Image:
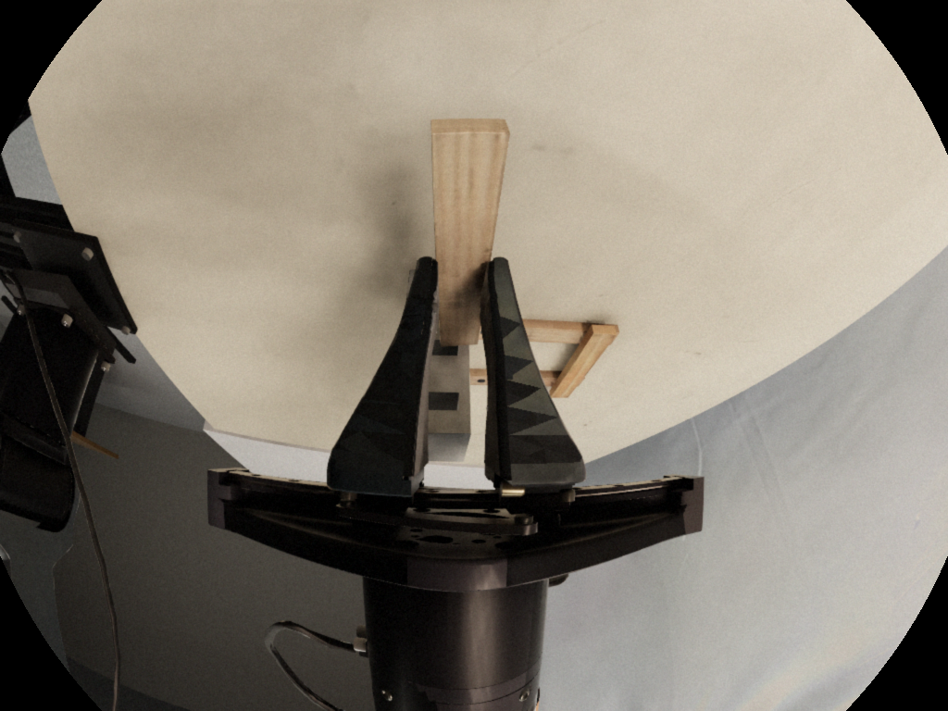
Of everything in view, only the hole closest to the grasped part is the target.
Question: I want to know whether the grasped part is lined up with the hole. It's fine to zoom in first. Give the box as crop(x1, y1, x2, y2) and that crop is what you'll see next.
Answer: crop(370, 240, 530, 400)
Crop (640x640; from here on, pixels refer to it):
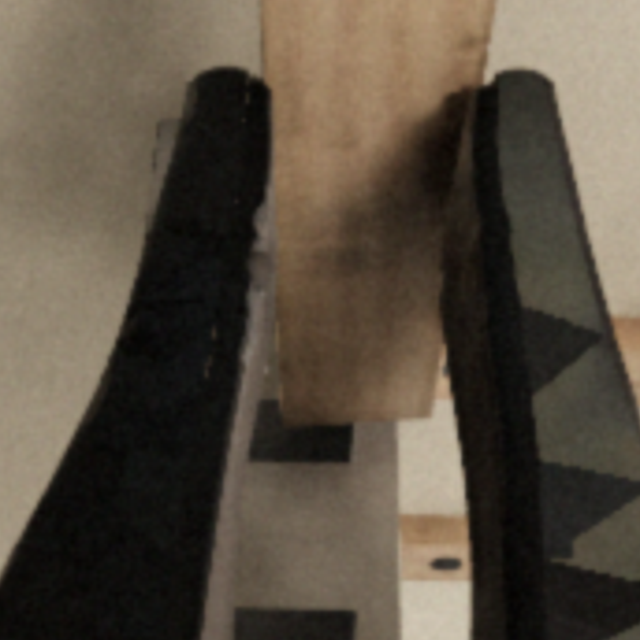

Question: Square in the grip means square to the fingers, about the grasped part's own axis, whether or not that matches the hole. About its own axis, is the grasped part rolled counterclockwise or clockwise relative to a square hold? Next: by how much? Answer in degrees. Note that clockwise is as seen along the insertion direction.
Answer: Counterclockwise, 6.2°

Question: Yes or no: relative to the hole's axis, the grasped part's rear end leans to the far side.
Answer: No

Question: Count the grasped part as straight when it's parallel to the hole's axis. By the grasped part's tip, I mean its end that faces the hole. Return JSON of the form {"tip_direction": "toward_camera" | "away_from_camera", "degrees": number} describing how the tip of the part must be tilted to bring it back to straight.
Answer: {"tip_direction": "toward_camera", "degrees": 5.6}

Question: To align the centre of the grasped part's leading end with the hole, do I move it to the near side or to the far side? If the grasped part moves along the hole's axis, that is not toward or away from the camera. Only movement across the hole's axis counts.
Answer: Near side

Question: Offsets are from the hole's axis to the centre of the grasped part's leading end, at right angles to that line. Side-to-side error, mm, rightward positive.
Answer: 9.1 mm

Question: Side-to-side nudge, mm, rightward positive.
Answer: -9.1 mm

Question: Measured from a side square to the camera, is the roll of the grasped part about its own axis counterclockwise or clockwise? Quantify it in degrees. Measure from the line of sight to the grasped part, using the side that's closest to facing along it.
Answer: Counterclockwise, 7.1°

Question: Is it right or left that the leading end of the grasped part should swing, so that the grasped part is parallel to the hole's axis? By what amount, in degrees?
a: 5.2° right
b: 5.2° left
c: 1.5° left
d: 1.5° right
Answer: c

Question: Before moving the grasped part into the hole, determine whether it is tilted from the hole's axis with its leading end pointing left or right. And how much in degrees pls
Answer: Right, 1.5°

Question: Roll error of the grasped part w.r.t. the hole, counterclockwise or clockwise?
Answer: Counterclockwise

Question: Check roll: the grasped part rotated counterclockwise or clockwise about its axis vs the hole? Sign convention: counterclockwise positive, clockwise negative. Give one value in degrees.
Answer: 5.1

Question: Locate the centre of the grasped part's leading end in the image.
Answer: (355, 397)

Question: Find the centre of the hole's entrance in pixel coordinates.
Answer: (276, 430)

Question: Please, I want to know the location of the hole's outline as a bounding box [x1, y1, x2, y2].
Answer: [194, 397, 356, 463]

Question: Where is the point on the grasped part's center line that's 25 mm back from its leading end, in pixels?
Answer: (360, 288)

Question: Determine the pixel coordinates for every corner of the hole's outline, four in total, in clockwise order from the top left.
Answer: (198, 397), (356, 401), (356, 463), (194, 460)

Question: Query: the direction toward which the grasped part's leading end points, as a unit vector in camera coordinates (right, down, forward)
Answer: [-0.06, 0.41, 0.91]

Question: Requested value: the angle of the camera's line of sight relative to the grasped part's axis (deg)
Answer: 26.8°

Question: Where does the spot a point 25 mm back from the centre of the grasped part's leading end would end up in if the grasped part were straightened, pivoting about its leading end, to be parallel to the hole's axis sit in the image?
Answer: (367, 269)

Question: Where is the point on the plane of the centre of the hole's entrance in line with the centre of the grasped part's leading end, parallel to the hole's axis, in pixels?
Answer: (353, 412)
